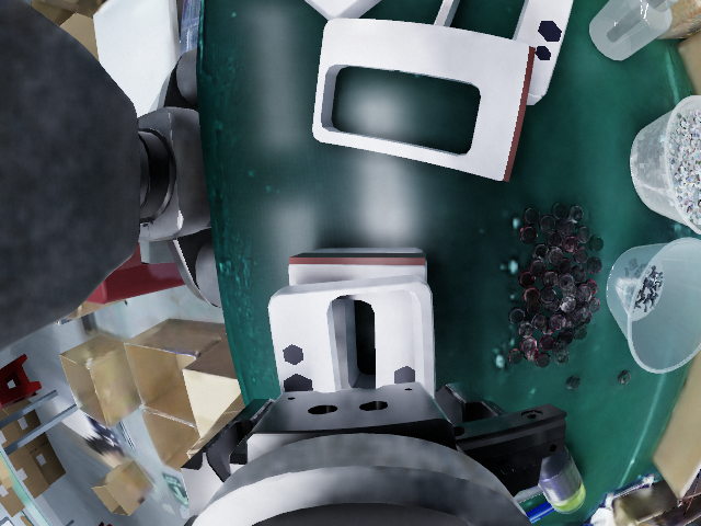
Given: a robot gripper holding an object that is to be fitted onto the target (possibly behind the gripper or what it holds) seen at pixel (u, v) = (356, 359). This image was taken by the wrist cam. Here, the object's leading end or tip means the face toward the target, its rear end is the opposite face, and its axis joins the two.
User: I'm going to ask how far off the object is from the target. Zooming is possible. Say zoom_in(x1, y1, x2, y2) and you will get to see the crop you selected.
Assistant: zoom_in(180, 206, 500, 526)
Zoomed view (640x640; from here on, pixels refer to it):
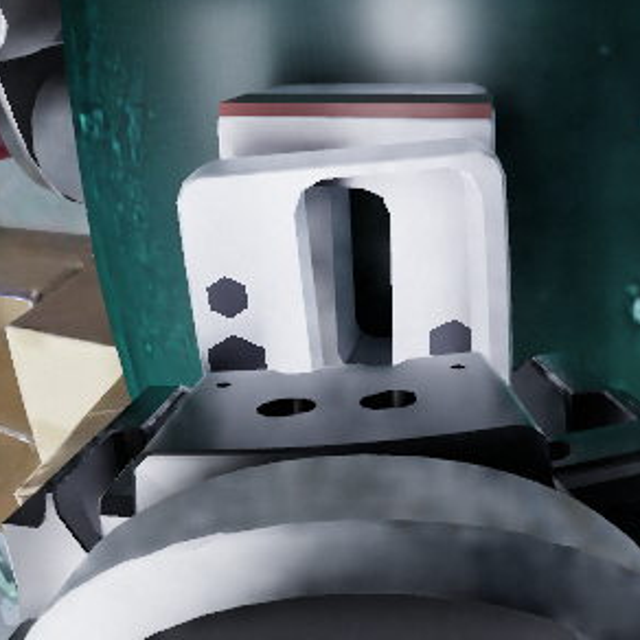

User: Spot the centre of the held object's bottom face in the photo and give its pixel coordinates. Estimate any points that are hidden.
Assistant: (358, 358)

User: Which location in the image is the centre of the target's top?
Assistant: (354, 306)

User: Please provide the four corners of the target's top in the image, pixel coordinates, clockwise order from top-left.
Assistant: (214, 108), (494, 109), (478, 469), (250, 443)

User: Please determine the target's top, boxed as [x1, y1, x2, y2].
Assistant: [214, 108, 494, 469]

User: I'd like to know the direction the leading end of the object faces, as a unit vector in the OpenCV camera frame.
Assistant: [0.01, -0.12, 0.99]

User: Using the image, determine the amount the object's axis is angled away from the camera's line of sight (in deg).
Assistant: 28 deg

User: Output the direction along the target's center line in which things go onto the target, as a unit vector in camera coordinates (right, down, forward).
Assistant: [0.24, -0.20, 0.95]

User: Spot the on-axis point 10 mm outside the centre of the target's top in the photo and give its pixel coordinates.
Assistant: (345, 325)

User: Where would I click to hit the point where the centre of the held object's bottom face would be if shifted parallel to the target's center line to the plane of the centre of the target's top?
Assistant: (369, 332)

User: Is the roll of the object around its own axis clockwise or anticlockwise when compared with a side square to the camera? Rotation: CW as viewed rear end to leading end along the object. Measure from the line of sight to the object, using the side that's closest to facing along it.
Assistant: anticlockwise

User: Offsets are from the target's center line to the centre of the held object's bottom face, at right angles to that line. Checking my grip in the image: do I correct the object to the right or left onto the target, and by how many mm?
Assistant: Left, 6.0 mm

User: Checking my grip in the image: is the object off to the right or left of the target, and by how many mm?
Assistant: Right, 6.0 mm

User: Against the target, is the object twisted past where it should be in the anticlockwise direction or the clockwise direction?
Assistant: anticlockwise

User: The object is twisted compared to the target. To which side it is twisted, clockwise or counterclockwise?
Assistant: Counterclockwise

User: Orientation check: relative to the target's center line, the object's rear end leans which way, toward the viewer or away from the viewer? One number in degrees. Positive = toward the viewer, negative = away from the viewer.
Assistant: 9

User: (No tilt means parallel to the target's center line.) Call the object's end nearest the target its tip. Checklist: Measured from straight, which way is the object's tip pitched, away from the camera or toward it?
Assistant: The tip is pitched 9° away from the camera.

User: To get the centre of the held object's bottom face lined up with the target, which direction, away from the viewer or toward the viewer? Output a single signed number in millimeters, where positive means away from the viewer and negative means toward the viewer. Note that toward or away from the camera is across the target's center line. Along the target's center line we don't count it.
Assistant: -5.4

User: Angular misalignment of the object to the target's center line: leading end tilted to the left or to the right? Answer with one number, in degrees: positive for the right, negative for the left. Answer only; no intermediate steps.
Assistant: -11

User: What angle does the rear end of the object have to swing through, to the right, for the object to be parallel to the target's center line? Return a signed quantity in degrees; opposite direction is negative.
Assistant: -11
